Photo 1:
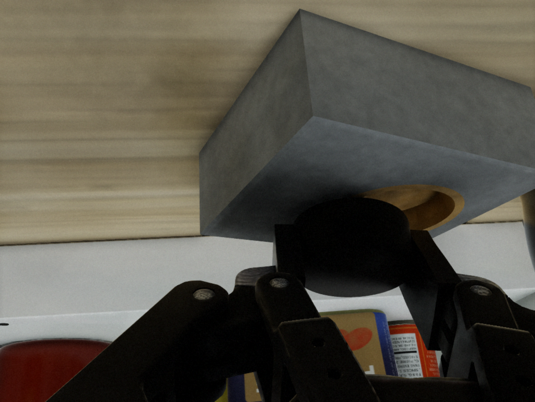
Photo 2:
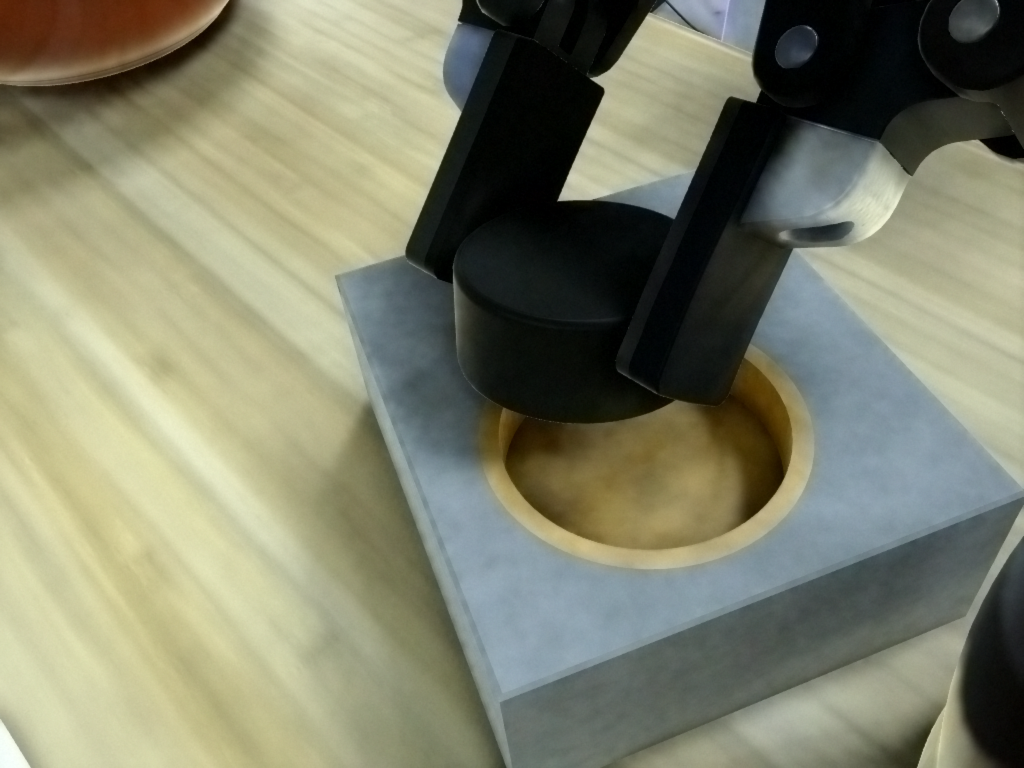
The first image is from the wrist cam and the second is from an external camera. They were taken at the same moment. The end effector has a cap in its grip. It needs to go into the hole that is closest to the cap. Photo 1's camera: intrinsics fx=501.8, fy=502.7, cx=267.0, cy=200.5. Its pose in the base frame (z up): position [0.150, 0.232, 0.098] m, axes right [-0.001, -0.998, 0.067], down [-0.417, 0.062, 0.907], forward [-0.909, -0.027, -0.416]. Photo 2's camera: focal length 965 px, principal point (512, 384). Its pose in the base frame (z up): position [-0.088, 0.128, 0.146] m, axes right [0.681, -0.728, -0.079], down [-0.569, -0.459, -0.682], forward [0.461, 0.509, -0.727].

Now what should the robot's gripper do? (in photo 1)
Tilt the cap's back end 2.8° right and 10.3° away from the camera, pivoting on its leading end. Shift the cap 13.8 mm right and 6.9 mm away from the camera. Then push it straight in.

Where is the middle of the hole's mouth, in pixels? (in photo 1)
(389, 217)

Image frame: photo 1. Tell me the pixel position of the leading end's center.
(349, 229)

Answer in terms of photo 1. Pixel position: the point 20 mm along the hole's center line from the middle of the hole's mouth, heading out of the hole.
(399, 272)

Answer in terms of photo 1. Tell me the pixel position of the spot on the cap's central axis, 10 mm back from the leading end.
(351, 255)

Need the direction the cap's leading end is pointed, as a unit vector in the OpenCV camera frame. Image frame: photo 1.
[0.02, -0.83, 0.56]

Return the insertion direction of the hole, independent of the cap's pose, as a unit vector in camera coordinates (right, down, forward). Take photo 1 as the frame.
[-0.07, -0.91, 0.42]

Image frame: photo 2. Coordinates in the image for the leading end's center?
(580, 347)

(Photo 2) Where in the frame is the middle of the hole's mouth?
(643, 426)

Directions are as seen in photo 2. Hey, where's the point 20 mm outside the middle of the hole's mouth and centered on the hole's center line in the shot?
(645, 331)

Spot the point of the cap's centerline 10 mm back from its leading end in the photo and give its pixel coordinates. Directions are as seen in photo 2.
(581, 293)

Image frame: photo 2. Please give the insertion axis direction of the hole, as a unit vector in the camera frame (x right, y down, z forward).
[0.08, 0.68, 0.73]

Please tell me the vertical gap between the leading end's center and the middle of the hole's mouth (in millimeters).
5.0

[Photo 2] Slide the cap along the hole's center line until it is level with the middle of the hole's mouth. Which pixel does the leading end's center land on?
(581, 369)

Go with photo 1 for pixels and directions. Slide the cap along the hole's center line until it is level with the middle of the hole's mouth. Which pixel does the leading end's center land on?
(347, 215)
